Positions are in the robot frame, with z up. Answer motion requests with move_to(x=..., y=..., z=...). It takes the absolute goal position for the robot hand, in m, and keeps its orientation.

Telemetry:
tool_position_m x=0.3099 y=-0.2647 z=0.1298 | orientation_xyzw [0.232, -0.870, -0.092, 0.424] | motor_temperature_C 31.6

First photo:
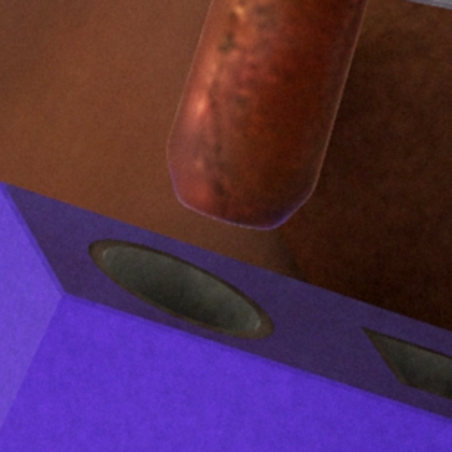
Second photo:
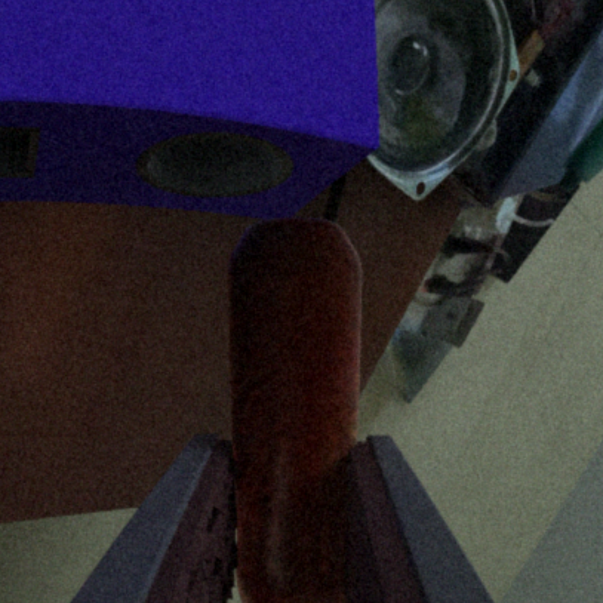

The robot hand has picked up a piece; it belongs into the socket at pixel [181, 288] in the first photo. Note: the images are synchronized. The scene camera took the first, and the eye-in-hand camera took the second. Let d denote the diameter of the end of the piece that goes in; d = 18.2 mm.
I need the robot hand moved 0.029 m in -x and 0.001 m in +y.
move_to(x=0.2809, y=-0.2637, z=0.1298)
